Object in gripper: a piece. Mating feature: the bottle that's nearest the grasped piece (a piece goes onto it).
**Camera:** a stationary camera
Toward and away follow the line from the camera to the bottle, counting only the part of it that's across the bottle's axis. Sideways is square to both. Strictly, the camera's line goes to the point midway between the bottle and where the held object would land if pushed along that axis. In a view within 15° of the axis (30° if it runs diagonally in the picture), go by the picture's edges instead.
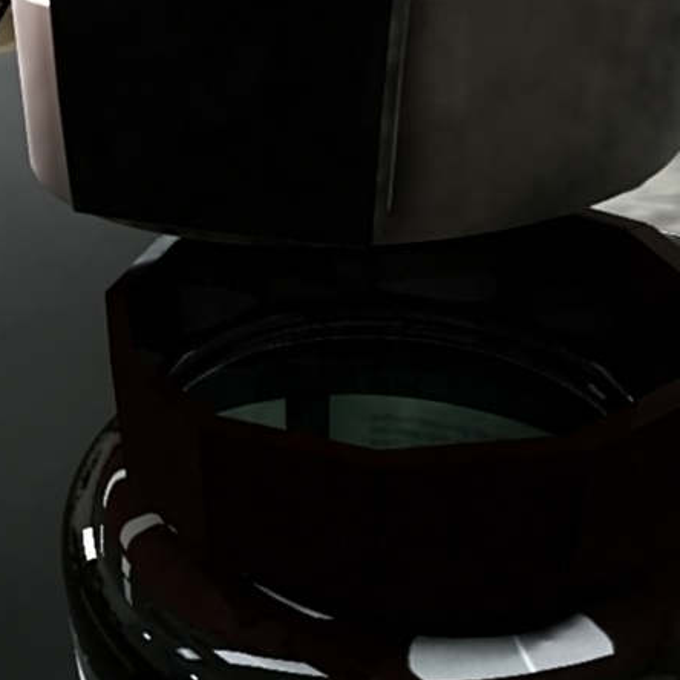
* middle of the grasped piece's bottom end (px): (316, 124)
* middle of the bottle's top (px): (378, 291)
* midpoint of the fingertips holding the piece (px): (335, 120)
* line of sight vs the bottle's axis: 60.5°
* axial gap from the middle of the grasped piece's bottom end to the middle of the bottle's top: 11.1 mm
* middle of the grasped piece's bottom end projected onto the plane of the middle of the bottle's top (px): (317, 228)

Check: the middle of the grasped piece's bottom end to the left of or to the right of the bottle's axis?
left

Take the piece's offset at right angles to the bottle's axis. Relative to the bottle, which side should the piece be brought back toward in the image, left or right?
Right

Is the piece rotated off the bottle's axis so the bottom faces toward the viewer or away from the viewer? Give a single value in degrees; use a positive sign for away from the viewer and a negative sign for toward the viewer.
-1.3

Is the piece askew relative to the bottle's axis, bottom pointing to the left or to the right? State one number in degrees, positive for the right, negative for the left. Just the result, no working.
-2.6

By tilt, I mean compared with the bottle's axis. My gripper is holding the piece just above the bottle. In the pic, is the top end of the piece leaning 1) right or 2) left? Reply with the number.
1

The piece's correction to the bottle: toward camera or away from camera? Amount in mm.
Toward camera, 12.9 mm.

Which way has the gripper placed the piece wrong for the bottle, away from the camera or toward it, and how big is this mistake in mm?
Away from the camera, 12.9 mm.
